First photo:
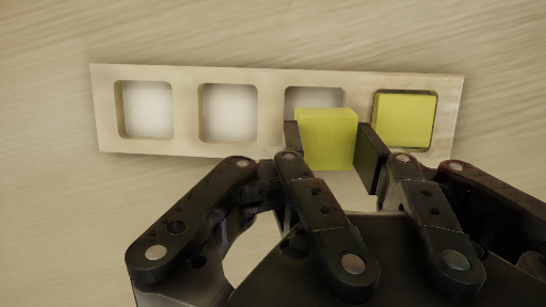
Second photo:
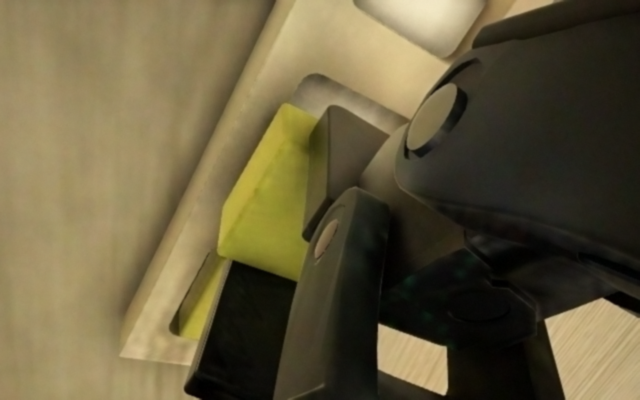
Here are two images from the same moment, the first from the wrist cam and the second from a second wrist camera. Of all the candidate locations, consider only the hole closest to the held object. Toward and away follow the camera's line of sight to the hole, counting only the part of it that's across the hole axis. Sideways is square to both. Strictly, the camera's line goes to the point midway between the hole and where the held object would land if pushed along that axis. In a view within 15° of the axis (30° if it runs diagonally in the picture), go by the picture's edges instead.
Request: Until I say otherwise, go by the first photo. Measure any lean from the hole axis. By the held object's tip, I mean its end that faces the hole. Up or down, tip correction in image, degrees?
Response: Down 7°
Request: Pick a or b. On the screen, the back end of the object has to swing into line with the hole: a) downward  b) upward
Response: b
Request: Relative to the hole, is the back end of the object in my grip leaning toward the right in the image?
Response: Yes
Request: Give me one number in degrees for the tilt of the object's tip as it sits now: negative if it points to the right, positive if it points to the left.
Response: +7°
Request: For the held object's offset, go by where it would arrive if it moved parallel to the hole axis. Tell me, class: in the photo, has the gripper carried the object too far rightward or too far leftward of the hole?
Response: It has carried it too far rightward.
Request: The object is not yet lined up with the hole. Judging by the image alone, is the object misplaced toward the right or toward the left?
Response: Toward the right
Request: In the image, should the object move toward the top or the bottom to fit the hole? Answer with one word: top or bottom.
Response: top
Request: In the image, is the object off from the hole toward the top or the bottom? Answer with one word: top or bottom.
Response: bottom
